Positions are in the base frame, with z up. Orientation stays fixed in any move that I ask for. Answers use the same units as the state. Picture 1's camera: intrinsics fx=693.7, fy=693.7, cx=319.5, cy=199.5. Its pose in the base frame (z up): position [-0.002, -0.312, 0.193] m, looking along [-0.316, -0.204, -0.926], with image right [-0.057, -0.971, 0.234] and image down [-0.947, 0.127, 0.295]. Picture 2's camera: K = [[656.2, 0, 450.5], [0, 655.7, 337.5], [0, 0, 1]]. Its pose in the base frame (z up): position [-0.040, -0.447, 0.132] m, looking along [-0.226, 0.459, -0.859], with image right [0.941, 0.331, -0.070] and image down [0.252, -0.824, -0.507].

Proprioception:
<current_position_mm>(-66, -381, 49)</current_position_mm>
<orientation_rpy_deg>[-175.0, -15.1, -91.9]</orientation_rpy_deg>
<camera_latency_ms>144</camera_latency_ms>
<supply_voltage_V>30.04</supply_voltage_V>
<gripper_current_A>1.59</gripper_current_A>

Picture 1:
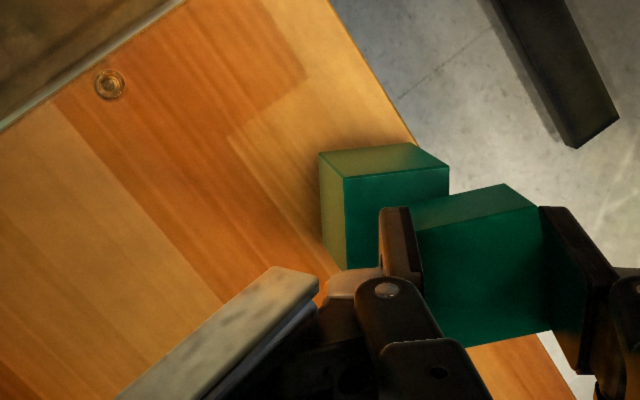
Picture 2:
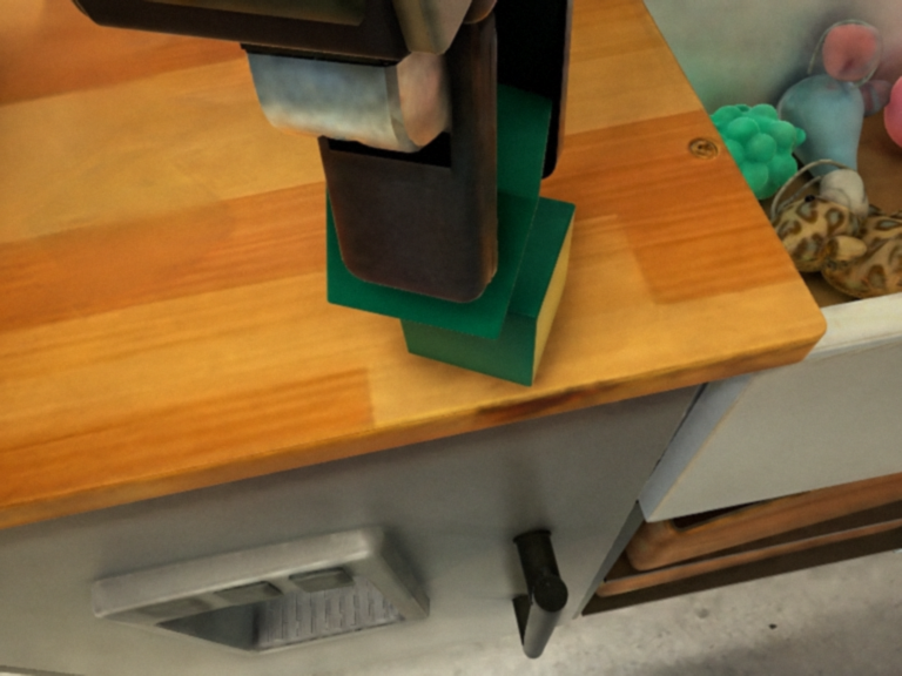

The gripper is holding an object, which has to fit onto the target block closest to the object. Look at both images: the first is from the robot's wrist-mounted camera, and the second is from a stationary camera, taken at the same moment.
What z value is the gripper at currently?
49
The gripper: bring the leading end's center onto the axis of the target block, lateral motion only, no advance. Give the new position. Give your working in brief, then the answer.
Now at (-66, -381, 49)
Move by (6, 14, 0)
x: -66 + 6 = -60
y: -381 + 14 = -367
z: 49 + 0 = 49
Final answer: (-60, -367, 49)
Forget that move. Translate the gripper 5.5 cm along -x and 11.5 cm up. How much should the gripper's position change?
(-55, 0, 115)
